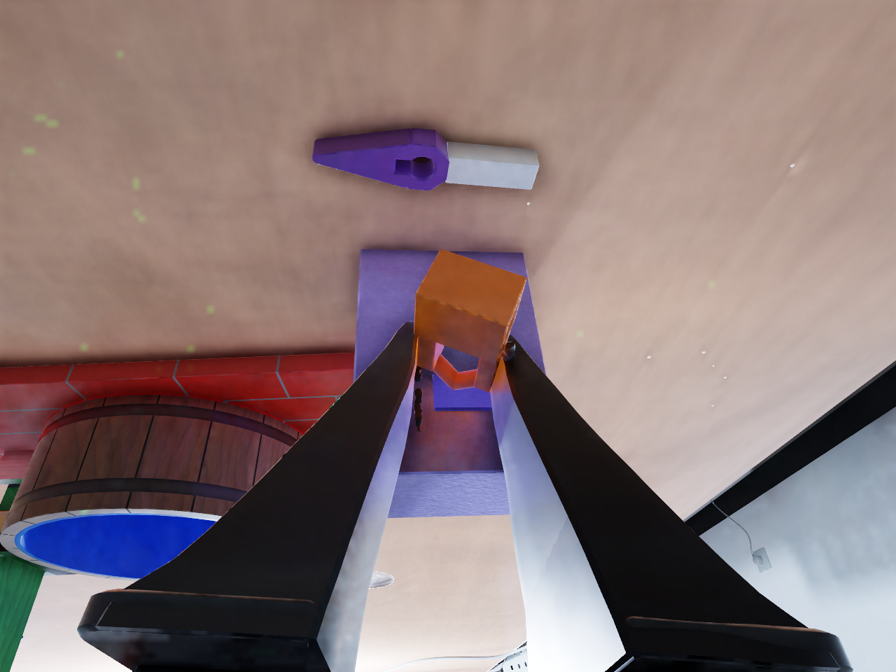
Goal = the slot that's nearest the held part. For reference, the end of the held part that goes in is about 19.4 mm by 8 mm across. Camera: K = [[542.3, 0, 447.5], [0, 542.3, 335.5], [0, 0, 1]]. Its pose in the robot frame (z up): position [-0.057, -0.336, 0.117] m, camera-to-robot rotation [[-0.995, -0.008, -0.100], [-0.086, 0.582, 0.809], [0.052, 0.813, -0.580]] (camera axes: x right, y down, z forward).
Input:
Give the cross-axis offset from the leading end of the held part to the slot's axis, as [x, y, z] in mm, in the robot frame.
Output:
[-5.7, 0.0, 0.9]

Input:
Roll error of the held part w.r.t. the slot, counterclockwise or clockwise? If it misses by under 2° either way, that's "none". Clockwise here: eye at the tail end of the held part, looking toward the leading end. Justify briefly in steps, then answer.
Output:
Across its leading end, its midline runs from (445, 381) to (464, 388)
Matched to the slot, that would run from (444, 385) to (465, 385)
So it's rolled about 24° clockwise
So: Clockwise

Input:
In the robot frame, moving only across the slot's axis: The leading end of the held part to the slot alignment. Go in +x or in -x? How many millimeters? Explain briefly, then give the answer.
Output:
Move right ≈ 5.7 mm, along [-0.97, 0.00, 0.26]
Move away from the camera ≈ 0.6 mm, along [-0.26, 0.00, -0.97]
x: 5.7 × -0.97 + 0.6 × -0.26 = -5.7 mm
So: 5.7 mm -x

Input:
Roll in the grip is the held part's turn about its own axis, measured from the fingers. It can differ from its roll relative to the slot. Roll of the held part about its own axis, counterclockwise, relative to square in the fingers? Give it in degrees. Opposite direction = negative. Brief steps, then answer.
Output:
Across its leading end, its midline runs from (445, 381) to (464, 388)
Square in the fingers, that would run from (444, 384) to (465, 385)
So it's rolled about 19° clockwise
So: -19

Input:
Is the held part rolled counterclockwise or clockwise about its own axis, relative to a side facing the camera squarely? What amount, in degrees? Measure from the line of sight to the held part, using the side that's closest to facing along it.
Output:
12° clockwise

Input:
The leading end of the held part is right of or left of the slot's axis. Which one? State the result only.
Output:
Left

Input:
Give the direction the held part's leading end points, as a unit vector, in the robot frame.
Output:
[-0.01, 1.00, 0.00]

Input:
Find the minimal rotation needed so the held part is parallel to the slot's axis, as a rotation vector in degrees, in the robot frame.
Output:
[0, 0, 0]
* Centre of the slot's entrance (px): (475, 391)
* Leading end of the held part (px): (454, 385)
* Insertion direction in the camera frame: [-0.09, 0.58, 0.81]
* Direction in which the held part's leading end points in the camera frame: [-0.08, 0.58, 0.81]
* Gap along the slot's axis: 2.0 mm
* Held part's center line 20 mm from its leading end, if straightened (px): (463, 341)
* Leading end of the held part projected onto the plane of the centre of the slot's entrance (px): (454, 388)
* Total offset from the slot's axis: 5.8 mm
